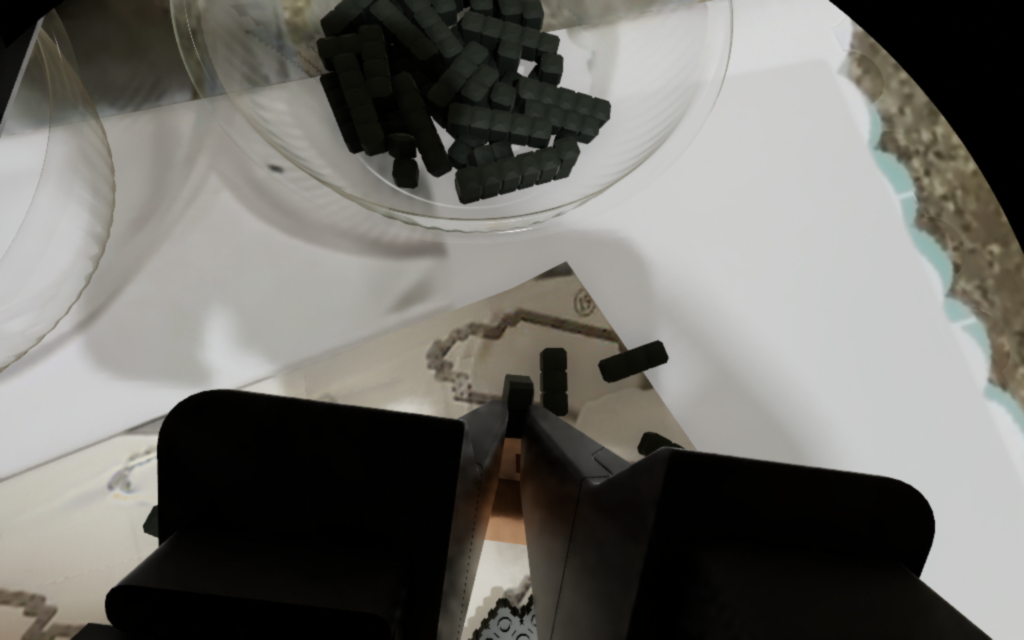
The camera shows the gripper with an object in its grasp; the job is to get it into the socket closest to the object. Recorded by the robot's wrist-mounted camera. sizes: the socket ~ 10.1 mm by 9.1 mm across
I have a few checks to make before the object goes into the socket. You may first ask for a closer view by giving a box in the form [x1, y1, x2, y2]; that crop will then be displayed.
[440, 360, 590, 510]
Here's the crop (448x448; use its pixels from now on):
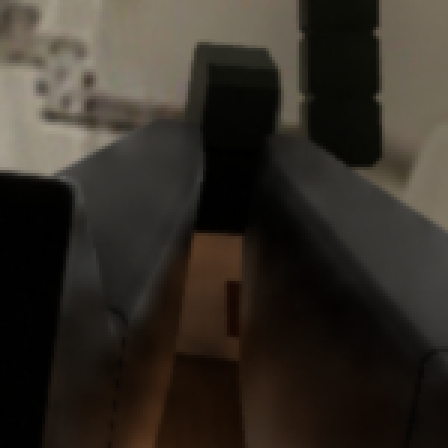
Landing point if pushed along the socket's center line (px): (204, 291)

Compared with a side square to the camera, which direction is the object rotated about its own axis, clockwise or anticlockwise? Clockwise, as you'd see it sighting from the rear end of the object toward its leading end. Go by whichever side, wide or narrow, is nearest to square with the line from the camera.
Anticlockwise

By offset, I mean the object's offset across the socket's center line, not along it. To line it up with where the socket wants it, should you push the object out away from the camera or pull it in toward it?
Pull in

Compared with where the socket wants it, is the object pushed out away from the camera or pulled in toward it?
Pushed out
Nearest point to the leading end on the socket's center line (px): (288, 240)
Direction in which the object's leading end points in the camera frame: [-0.15, 0.97, 0.18]
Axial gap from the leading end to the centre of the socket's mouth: 7 mm
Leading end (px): (216, 218)
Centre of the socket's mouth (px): (275, 313)

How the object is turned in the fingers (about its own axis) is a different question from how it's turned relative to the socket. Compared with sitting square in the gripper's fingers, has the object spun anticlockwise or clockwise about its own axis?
Anticlockwise

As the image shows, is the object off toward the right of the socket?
No

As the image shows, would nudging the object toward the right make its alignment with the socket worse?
No
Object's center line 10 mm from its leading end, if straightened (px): (233, 116)
